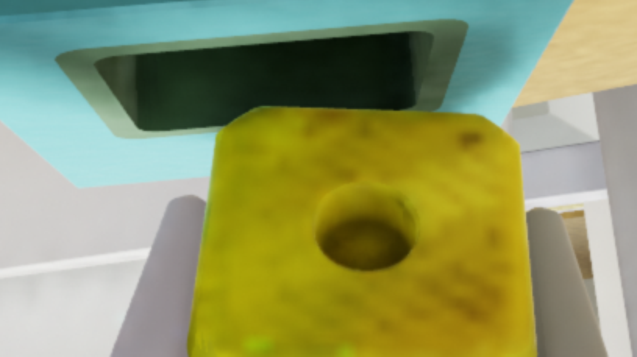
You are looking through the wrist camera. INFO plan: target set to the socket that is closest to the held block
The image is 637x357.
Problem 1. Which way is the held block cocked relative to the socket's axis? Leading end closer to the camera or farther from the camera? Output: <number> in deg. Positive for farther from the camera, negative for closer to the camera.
28
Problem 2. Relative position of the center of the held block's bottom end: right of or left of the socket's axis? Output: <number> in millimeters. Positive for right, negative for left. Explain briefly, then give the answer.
Leading end at x=365, y=190, socket at x=272, y=86
Gap along the axis ≈ 12.6 mm
Pushed straight in, it lands at x=356, y=98
Its miss has a component of 83.0 px right
Scale that way ≈ 7.67 px/mm
Offset = 83.0 / 7.67 = 10.8 mm
Final answer: 10.8
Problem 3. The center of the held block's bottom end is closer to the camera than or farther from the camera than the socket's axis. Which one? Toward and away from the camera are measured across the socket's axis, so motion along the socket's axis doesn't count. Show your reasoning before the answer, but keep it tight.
Leading end at x=365, y=190, socket at x=272, y=86
Gap along the axis ≈ 12.6 mm
Pushed straight in, it lands at x=356, y=98
Its miss has a component of 19.3 px farther from the camera
Scale that way ≈ 1.88 px/mm
Offset = 19.3 / 1.88 = 10.3 mm
Final answer: Farther
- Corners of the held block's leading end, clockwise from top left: x=222, y=96, x=516, y=106, x=488, y=271, x=236, y=263
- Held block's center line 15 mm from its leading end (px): x=362, y=288
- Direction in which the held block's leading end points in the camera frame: [0.02, -0.71, 0.71]
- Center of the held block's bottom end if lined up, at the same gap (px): x=279, y=184
